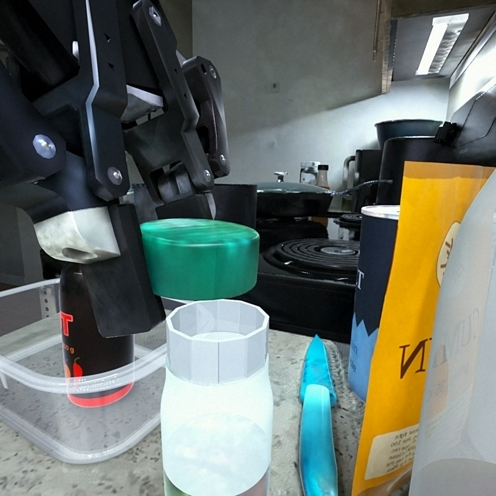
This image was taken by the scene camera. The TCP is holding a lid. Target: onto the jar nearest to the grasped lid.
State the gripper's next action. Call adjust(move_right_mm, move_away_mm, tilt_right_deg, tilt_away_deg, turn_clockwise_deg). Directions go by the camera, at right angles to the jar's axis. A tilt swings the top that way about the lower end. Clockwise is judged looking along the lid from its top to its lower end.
adjust(7.4, -2.5, -3, 2, 0)
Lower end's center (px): (196, 277)
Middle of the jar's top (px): (218, 317)
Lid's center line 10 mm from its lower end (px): (198, 250)
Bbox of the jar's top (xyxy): [166, 299, 268, 341]
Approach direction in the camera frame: [-0.02, 0.98, 0.21]
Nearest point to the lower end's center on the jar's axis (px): (218, 279)
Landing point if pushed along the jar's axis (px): (197, 315)
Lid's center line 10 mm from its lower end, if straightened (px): (196, 250)
